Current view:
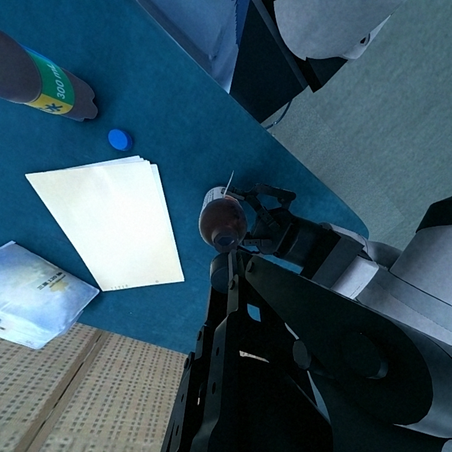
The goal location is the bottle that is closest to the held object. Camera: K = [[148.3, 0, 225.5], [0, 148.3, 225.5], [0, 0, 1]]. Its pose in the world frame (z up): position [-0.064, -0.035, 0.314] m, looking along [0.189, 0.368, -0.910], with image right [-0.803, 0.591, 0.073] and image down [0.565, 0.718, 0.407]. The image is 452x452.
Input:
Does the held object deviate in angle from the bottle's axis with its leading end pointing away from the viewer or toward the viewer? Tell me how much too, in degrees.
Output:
Away, 1°
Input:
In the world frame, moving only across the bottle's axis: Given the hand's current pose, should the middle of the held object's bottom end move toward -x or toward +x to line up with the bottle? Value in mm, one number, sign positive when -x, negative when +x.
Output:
5.3
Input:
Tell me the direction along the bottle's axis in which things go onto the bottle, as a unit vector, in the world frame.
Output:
[0.00, 0.00, -1.00]
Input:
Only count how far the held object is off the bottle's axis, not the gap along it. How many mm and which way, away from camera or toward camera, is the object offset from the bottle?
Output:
7.5 mm away from the camera.
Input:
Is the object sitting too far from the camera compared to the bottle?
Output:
Yes
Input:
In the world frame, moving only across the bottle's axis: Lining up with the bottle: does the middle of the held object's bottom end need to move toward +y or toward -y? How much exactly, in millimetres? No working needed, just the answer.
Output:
-y, 5.6 mm
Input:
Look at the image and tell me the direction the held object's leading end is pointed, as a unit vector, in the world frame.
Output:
[0.00, 0.02, -1.00]
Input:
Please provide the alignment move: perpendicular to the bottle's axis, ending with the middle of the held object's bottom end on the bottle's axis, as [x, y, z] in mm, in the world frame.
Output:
[-5.3, -5.6, 0.0]
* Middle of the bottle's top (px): (226, 245)
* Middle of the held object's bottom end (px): (227, 265)
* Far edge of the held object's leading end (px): (228, 278)
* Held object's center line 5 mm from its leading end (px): (227, 269)
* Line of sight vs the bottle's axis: 32°
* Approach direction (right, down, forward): [-0.07, -0.41, 0.91]
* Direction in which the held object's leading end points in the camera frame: [-0.06, -0.39, 0.92]
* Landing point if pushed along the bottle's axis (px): (225, 251)
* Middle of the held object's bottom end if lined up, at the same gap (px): (228, 258)
